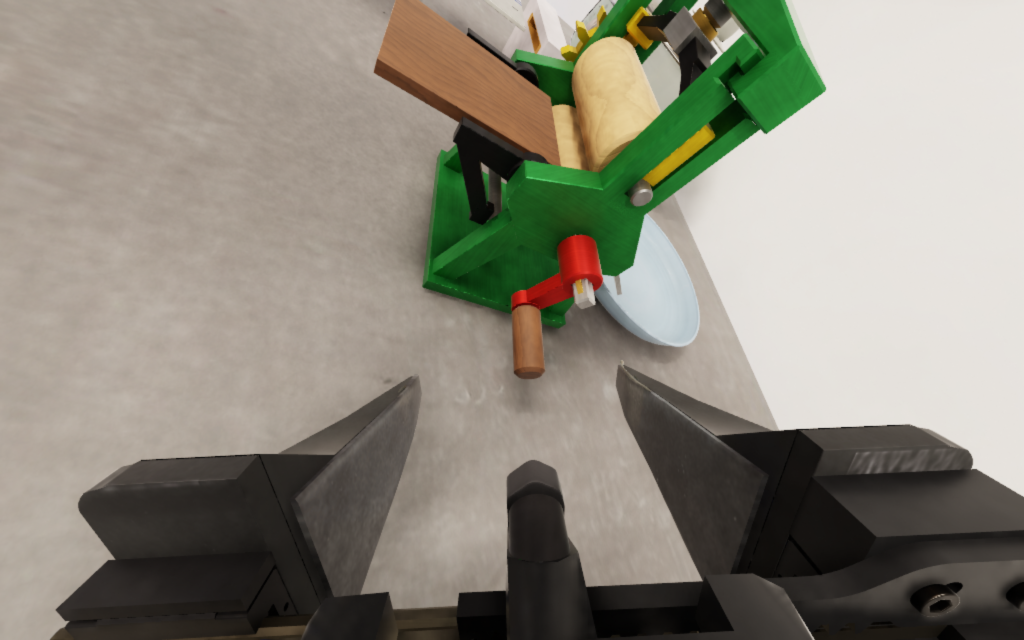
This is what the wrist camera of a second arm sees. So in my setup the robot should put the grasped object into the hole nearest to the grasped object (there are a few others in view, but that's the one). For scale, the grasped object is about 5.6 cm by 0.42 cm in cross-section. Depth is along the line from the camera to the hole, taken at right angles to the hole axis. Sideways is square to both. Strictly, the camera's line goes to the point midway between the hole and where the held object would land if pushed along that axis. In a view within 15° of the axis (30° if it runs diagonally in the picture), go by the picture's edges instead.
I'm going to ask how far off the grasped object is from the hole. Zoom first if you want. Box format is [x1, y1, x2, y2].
[480, 0, 580, 100]
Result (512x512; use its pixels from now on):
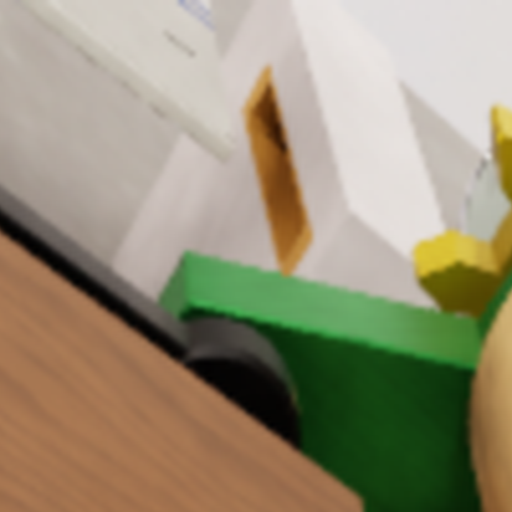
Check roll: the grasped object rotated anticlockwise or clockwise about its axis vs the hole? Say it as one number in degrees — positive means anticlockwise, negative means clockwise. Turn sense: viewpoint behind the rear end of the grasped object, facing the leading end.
-2.0
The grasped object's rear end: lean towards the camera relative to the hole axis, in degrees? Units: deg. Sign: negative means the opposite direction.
-0.1
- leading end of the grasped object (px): [218, 82]
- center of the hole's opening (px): [275, 170]
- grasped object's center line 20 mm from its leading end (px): [139, 18]
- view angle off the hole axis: 70.0°
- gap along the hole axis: 17.8 mm
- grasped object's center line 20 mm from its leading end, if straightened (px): [140, 16]
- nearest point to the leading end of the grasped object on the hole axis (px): [209, 116]
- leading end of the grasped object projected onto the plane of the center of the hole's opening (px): [284, 137]
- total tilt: 1.0°
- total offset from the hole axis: 6.9 mm
